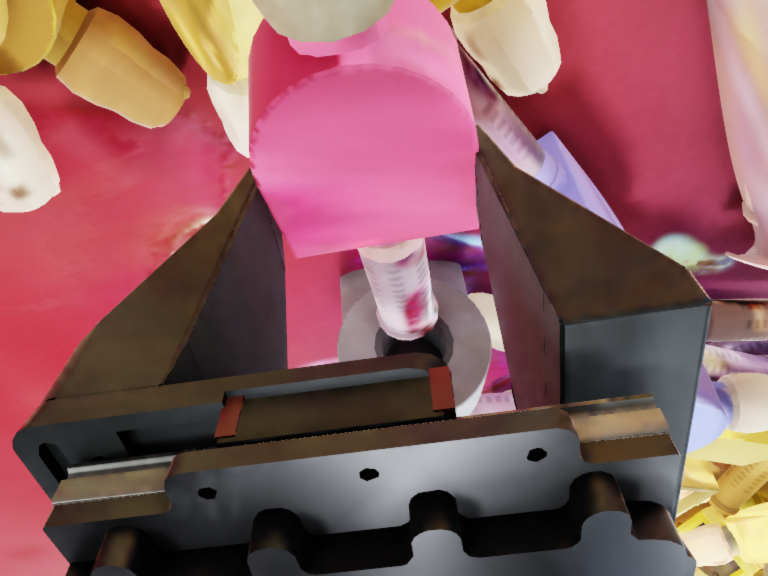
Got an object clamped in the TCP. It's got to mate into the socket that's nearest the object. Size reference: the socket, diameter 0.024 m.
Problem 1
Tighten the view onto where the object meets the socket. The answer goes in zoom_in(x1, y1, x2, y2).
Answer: zoom_in(280, 120, 570, 410)
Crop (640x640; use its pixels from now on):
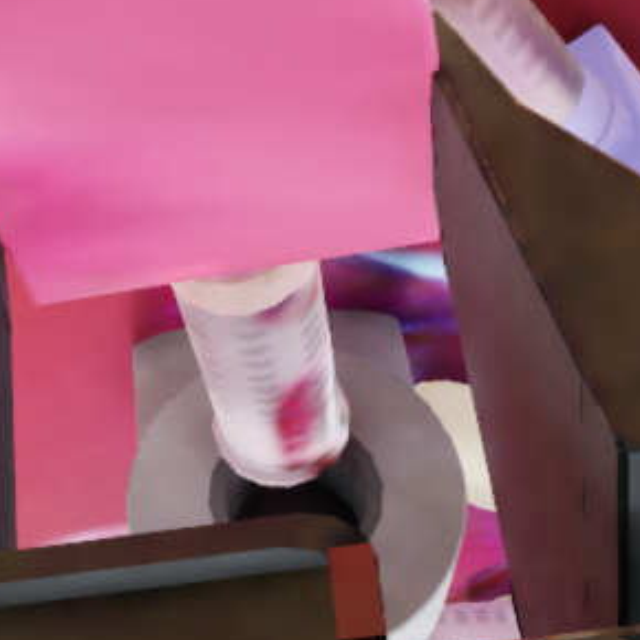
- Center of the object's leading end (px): (282, 425)
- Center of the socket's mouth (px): (295, 494)
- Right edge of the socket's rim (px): (368, 493)
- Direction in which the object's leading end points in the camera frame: [0.13, 0.44, 0.89]
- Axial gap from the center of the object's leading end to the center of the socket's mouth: 2 mm
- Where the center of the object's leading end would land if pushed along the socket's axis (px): (282, 431)
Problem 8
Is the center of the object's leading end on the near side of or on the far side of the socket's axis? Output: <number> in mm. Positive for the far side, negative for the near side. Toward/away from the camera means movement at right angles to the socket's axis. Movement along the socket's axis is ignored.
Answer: 12
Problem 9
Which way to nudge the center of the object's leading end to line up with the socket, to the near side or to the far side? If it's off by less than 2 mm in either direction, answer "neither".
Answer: Near side
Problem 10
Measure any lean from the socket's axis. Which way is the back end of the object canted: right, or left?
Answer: It's canted left.
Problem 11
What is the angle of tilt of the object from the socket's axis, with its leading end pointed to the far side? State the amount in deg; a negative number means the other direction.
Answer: 1
